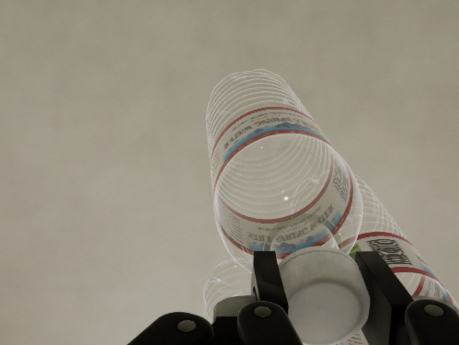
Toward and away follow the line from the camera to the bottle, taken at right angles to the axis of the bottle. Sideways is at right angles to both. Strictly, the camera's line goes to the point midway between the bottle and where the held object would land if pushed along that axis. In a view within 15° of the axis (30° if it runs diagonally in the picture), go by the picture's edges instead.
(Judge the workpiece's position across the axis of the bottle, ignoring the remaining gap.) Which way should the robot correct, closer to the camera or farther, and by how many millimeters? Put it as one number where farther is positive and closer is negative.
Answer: +6.3 mm

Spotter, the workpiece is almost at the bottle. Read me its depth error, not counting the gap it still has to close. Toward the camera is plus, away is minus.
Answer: +6.3 mm

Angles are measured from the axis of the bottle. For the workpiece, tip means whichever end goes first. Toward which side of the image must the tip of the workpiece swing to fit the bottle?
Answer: Left

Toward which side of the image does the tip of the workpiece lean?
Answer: Right

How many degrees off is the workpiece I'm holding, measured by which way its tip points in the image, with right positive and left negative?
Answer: 3°
